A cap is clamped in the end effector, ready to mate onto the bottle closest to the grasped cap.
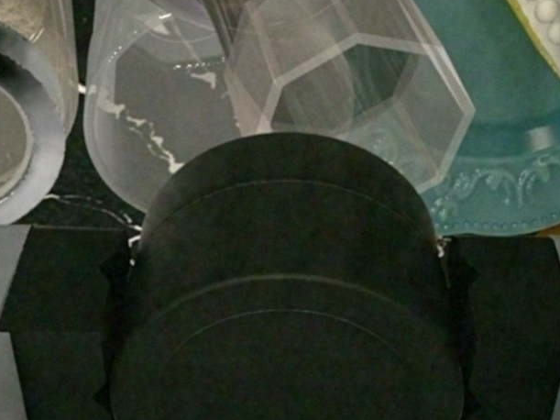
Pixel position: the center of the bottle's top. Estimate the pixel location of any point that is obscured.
[362, 133]
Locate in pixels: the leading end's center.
[287, 253]
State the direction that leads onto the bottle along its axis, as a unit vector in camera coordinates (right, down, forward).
[-0.18, -0.60, 0.78]
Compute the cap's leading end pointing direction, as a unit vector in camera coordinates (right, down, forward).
[0.04, -0.57, 0.82]
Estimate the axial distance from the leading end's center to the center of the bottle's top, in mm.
16.7
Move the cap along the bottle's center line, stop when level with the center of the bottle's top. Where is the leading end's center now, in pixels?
[260, 165]
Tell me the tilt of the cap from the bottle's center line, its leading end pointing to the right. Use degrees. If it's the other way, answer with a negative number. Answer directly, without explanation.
11
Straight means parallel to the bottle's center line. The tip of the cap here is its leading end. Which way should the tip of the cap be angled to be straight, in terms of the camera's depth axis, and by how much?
Toward the camera, 6°
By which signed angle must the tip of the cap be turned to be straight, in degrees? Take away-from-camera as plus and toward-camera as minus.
-6°
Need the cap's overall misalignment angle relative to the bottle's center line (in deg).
12
